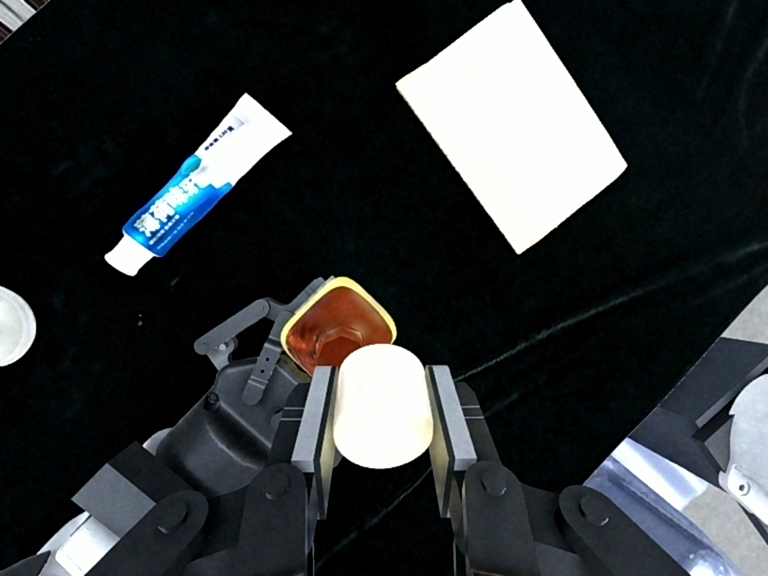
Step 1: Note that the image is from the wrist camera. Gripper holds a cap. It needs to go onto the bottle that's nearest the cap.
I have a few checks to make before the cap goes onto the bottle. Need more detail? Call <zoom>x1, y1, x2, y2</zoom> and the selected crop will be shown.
<zoom>270, 280, 460, 470</zoom>
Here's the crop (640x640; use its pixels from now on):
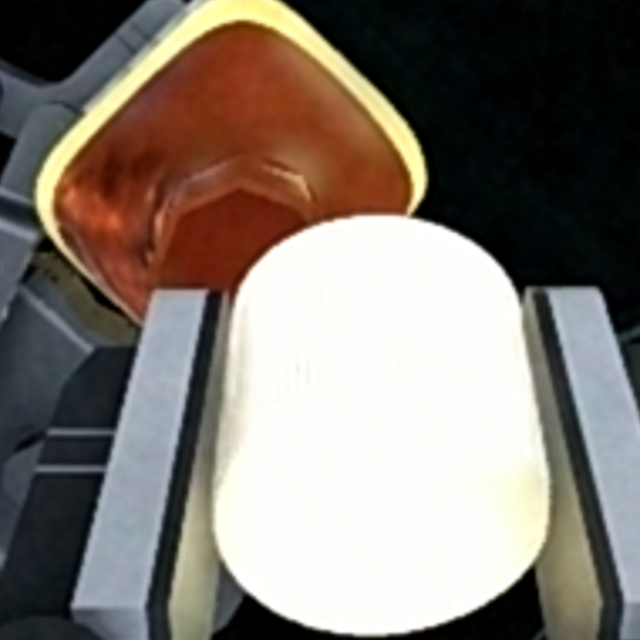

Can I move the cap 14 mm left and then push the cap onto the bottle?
No. Swing the cap's rear end 4.9 degrees right and 24.7 degrees up in the image, pivoting on its leading end. Then make that move, and guide it straight on.
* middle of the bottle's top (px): [242, 272]
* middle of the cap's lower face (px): [378, 331]
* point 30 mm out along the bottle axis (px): [241, 338]
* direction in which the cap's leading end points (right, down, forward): [-0.02, -0.44, 0.90]

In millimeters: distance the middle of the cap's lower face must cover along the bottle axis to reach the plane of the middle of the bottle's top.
Unclear when looking along the axis: about 15 to 32 mm. A side view would help.
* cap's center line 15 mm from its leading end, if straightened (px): [396, 376]
